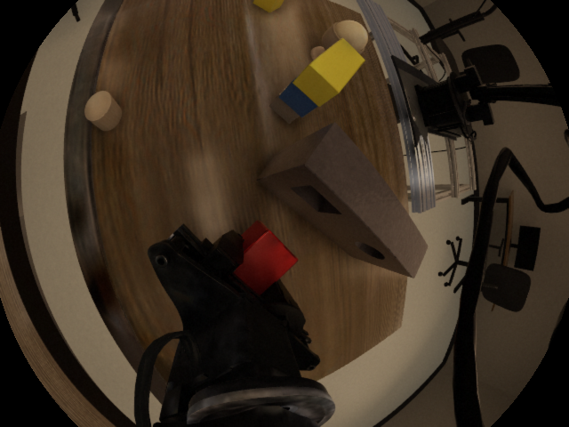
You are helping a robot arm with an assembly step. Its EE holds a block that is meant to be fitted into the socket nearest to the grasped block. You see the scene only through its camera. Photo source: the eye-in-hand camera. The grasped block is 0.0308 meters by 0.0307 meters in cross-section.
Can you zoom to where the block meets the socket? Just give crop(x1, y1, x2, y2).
crop(200, 160, 370, 330)
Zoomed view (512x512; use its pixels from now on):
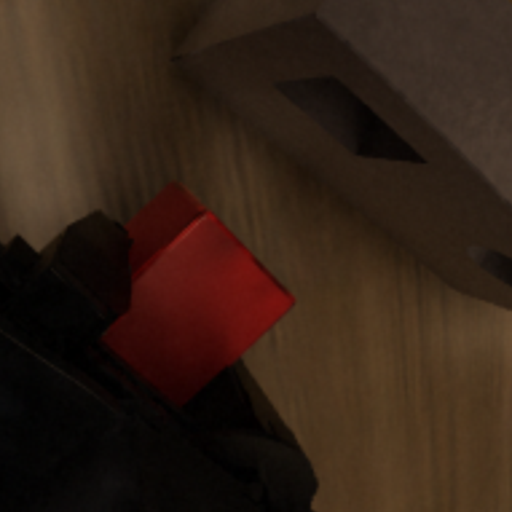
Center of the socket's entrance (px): (346, 121)
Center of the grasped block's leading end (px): (234, 236)
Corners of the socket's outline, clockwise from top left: (269, 82), (334, 75), (429, 164), (354, 155)
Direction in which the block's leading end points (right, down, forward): [0.72, -0.68, 0.13]
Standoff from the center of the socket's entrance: 37.3 mm
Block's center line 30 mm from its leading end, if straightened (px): (161, 345)
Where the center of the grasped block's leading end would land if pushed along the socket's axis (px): (321, 104)

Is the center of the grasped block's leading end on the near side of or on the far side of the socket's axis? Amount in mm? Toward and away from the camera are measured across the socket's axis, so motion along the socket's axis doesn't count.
Near side, 0.3 mm

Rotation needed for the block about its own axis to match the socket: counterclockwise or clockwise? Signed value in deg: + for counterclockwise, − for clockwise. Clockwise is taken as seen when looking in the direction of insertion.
1

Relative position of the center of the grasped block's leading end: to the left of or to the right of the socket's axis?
Left

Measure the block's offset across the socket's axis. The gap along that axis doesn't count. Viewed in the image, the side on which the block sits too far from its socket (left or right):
Left

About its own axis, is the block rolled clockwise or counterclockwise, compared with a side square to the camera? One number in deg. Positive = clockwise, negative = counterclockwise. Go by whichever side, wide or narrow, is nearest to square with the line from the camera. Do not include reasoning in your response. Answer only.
24

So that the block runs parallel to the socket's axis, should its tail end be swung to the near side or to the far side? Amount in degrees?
Near side, 2°

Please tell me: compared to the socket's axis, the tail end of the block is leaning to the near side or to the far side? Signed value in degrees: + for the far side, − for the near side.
2

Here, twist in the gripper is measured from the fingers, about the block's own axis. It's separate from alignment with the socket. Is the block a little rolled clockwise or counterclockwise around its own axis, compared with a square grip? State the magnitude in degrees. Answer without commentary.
Clockwise, 5°
